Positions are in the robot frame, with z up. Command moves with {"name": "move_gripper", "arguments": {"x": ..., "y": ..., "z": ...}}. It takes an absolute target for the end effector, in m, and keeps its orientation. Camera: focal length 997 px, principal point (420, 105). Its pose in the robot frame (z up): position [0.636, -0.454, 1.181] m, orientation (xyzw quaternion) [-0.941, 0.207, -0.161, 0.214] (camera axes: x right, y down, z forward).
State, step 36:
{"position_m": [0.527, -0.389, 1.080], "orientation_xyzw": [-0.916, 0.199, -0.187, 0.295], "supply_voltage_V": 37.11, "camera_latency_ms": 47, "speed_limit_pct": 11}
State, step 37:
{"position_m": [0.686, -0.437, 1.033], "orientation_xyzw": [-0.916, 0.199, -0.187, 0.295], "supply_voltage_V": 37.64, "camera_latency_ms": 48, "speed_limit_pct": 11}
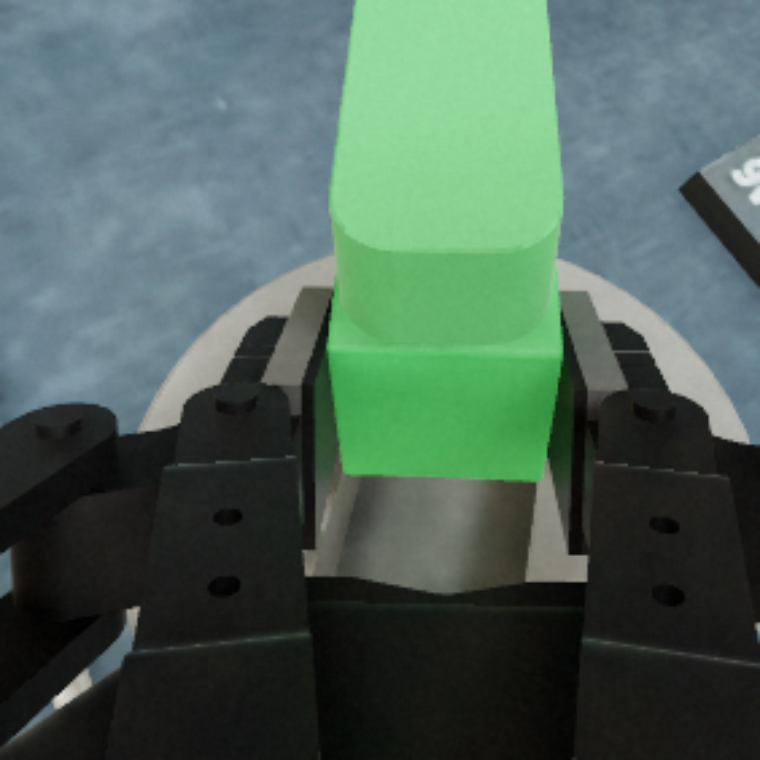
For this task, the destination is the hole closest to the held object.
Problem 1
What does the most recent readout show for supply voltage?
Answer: 37.64 V
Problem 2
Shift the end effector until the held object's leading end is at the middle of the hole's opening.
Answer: {"name": "move_gripper", "arguments": {"x": 0.679, "y": -0.459, "z": 1.012}}
